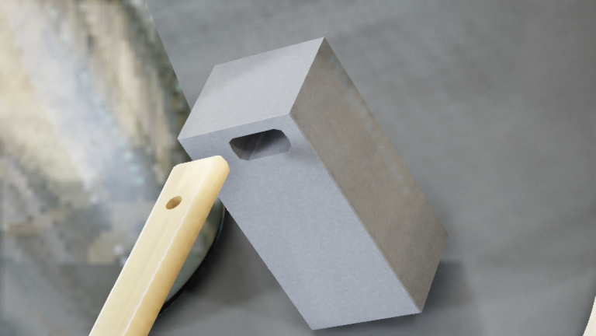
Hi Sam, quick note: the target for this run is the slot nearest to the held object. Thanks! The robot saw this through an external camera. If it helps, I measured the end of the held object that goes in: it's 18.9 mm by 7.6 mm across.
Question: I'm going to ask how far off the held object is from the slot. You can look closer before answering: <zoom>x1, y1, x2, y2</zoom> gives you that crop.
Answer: <zoom>100, 20, 380, 300</zoom>
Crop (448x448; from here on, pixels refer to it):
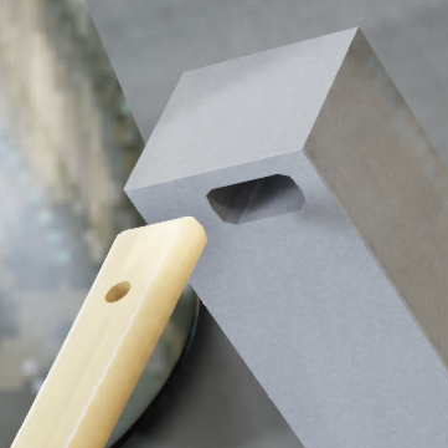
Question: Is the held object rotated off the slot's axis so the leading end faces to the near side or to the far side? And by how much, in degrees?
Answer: 0°
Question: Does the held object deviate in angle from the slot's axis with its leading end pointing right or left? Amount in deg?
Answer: right, 1°
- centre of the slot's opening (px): (256, 199)
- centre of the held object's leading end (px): (165, 232)
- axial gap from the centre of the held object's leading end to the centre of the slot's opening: 0.0140 m
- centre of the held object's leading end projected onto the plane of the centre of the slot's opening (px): (189, 183)
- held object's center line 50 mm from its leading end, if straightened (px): (71, 422)
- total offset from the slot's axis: 0.0135 m
